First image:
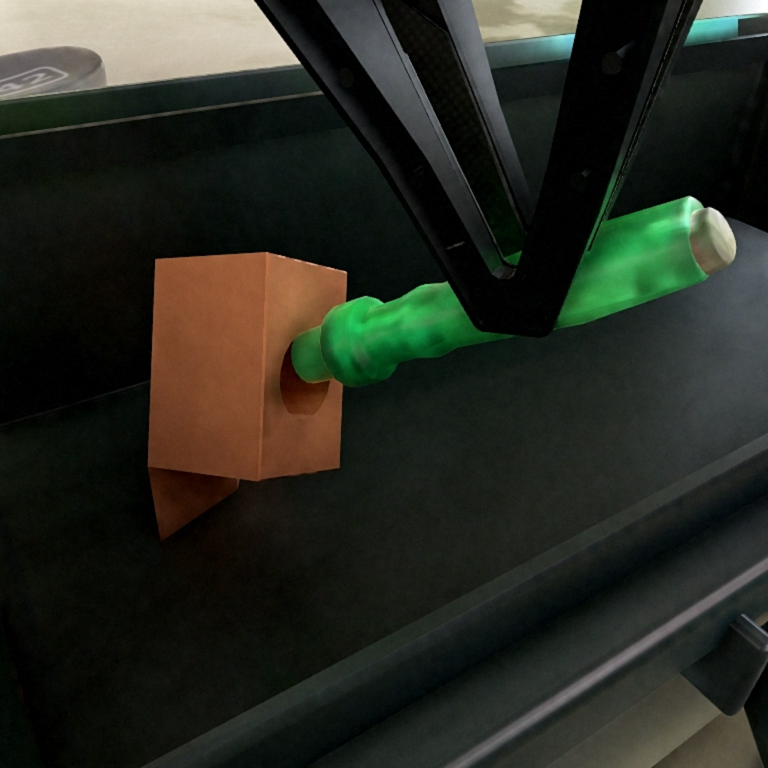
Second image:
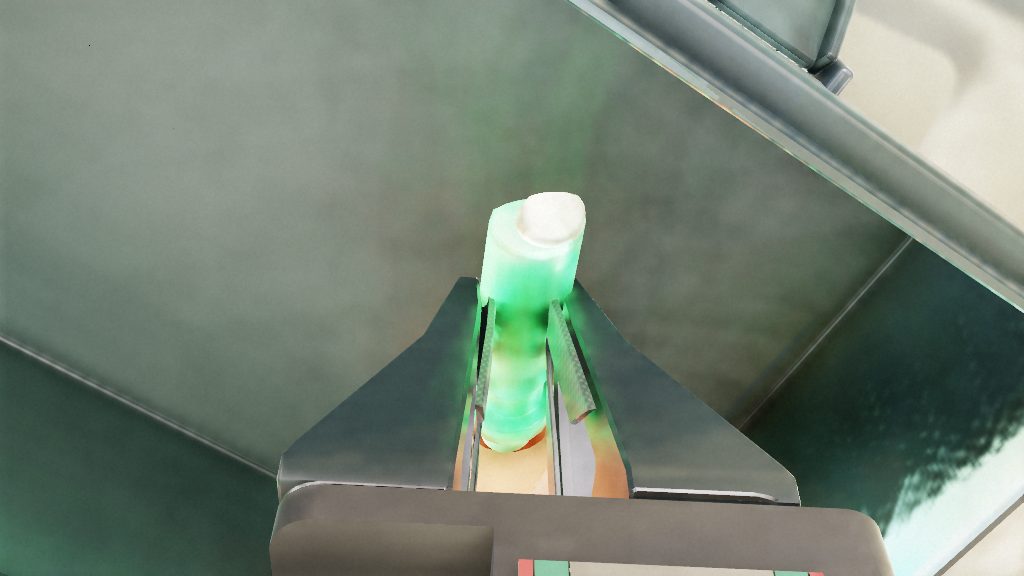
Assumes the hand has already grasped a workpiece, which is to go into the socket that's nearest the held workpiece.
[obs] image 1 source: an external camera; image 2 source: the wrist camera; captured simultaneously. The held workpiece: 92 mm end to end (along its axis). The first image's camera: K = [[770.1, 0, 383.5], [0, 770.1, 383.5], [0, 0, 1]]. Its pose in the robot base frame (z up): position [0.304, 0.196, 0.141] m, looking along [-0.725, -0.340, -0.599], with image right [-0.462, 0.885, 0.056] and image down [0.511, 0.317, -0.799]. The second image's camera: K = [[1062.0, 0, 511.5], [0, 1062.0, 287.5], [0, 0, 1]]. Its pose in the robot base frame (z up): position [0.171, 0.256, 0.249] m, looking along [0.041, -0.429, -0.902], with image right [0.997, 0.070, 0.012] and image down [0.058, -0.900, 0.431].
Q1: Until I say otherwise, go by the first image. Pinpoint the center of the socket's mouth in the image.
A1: (306, 375)

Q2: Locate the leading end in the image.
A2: (307, 357)

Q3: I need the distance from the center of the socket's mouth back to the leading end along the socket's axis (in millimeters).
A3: 1

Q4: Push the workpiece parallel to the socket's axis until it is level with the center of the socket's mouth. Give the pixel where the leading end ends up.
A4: (302, 357)

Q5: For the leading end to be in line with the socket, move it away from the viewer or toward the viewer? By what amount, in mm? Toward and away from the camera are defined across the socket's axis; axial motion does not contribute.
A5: 2 mm away

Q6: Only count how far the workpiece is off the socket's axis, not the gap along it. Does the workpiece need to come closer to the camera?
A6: No.

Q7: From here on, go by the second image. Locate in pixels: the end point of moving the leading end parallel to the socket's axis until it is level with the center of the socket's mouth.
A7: (506, 434)

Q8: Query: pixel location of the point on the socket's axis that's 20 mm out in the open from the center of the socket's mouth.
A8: (514, 364)

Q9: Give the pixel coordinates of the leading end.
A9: (506, 430)

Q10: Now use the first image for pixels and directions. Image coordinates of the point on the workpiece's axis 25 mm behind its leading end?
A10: (391, 331)

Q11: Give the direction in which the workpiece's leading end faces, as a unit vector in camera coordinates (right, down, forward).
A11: [-0.76, 0.20, 0.62]

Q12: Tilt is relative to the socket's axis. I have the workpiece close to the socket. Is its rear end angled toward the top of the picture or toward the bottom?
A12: Top

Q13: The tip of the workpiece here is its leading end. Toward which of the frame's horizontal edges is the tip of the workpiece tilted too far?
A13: Toward the bottom edge

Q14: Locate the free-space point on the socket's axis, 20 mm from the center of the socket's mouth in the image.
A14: (380, 378)

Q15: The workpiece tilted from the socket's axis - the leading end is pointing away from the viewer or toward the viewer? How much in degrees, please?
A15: 8° away

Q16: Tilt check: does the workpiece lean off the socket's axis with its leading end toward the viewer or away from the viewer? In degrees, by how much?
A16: 8° away

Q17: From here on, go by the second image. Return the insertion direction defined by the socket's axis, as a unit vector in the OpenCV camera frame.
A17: [-0.07, 0.71, 0.70]

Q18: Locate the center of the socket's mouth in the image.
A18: (508, 419)

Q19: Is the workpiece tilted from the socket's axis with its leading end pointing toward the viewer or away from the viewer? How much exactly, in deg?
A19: 16° away

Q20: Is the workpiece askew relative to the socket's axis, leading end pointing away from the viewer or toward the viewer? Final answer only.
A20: away
